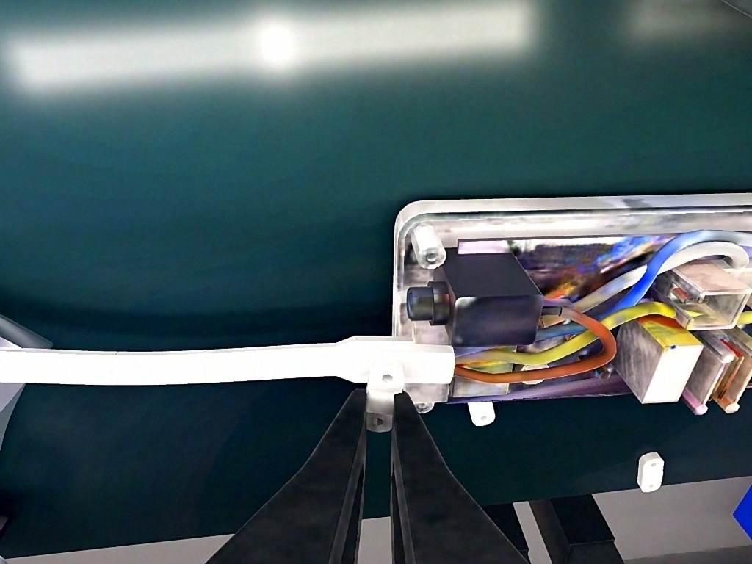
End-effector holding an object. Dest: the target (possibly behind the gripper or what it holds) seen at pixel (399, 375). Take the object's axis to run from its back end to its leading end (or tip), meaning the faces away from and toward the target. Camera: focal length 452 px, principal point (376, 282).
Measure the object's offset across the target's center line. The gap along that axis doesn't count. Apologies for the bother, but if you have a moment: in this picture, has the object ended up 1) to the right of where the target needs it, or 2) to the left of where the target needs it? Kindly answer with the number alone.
2
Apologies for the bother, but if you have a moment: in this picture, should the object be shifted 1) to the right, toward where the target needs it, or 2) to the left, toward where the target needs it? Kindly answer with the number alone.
1
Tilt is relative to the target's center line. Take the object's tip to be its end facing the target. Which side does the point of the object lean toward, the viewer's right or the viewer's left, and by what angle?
The viewer's right, 6.2°
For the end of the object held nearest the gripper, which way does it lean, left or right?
left
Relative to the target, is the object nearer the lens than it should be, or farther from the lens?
Nearer
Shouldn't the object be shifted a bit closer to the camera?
No
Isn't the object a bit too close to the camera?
Yes
